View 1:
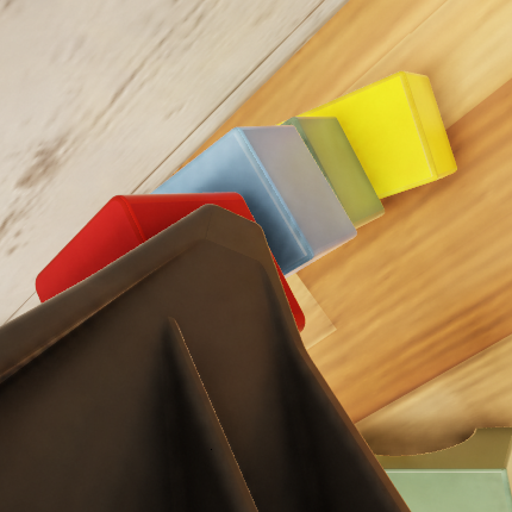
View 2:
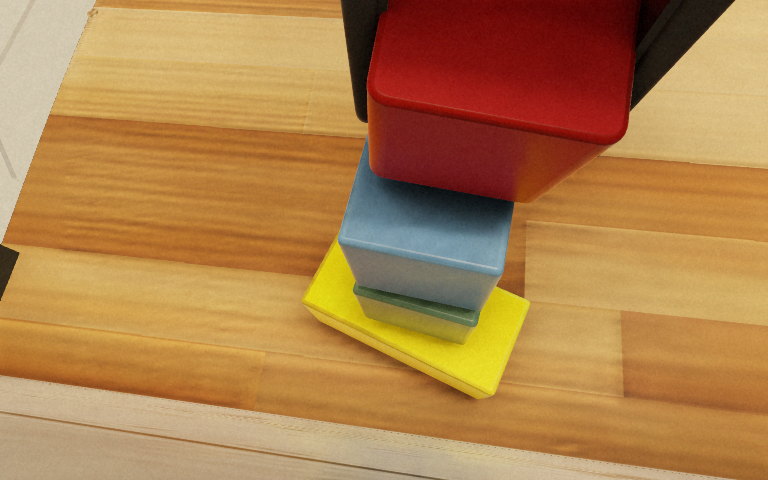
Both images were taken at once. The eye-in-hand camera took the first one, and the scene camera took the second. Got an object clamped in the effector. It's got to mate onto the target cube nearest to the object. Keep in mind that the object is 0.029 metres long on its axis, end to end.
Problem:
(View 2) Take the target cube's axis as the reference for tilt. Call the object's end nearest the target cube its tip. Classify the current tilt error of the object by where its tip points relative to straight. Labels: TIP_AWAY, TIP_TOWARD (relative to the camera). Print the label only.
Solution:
TIP_AWAY

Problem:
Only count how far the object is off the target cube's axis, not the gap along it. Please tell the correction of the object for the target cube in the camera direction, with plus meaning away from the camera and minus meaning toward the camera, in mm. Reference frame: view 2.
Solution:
-11.3 mm

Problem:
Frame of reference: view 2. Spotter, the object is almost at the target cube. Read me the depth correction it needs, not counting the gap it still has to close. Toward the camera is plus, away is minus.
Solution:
+11.3 mm

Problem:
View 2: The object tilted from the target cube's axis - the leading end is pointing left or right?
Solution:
Left

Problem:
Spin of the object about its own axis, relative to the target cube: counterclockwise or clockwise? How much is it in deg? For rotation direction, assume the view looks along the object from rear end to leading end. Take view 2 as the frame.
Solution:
2.4 degrees counterclockwise

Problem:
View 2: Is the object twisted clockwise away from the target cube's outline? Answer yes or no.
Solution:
No
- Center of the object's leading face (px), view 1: [223, 292]
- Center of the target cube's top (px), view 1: [218, 228]
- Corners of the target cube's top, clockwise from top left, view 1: [134, 204], [235, 124], [314, 256], [203, 323]
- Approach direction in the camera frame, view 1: [0.48, -0.22, 0.85]
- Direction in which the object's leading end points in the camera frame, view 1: [0.65, -0.12, 0.75]
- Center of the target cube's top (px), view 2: [434, 182]
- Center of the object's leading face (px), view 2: [465, 111]
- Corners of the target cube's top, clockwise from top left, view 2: [374, 102], [527, 126], [504, 275], [335, 242]
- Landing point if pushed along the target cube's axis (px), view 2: [462, 130]
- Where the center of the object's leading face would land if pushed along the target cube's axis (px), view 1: [236, 286]
